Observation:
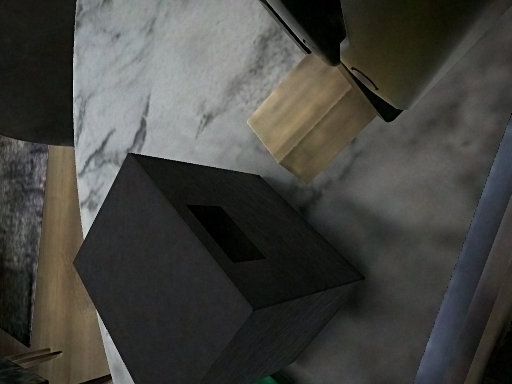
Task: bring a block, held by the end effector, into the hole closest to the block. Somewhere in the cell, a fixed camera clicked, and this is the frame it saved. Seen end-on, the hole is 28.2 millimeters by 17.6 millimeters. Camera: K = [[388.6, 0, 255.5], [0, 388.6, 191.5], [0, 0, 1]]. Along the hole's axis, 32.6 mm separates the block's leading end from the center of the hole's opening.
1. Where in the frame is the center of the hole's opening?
(226,231)

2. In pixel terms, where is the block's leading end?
(275,152)

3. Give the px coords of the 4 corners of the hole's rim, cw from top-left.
(185,204), (220,206), (266,258), (233,262)

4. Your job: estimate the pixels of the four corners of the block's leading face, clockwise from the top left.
(245,121), (273,143), (307,185), (278,163)

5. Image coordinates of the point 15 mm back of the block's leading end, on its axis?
(310,115)

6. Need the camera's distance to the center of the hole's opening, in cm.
13.3 cm

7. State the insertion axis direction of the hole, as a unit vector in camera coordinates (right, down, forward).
[-0.52, 0.79, 0.33]

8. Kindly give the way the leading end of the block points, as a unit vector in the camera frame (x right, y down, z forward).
[-0.68, 0.70, 0.22]

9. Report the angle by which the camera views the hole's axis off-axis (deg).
64

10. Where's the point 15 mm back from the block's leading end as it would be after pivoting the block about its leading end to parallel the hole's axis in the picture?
(302,110)

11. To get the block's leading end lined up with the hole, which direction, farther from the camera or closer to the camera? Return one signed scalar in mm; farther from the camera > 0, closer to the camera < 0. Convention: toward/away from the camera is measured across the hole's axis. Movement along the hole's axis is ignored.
1.5

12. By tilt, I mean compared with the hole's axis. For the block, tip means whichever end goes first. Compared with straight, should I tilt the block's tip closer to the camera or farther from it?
Farther from the camera.

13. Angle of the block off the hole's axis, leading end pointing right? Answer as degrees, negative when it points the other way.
-10

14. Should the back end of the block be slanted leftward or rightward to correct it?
It should be slanted leftward.

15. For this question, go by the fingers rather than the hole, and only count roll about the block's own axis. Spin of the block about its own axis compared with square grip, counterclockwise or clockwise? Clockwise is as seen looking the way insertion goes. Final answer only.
Clockwise

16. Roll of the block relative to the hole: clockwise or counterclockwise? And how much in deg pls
18 degrees clockwise

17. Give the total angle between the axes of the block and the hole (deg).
12

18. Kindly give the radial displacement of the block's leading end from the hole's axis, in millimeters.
1.7
